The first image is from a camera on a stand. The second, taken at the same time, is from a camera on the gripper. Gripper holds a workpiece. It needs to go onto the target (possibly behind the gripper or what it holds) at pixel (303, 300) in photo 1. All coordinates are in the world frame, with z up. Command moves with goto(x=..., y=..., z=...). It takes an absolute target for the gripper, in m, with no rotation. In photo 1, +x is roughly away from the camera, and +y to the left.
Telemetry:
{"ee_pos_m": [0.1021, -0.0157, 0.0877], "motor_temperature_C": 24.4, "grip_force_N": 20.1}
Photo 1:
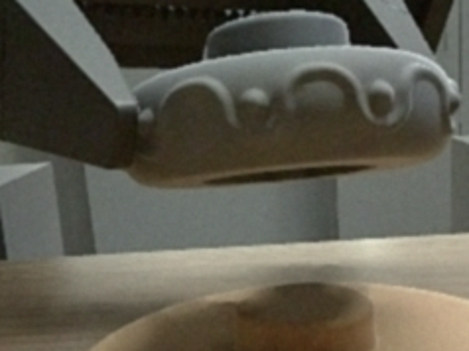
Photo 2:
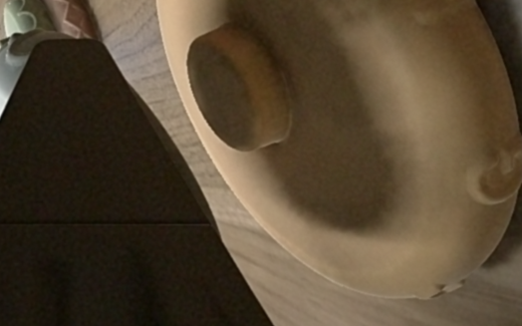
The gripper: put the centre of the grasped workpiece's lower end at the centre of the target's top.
goto(x=0.0982, y=-0.0168, z=0.0649)

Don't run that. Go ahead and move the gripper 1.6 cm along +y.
goto(x=0.1021, y=0.0003, z=0.0877)
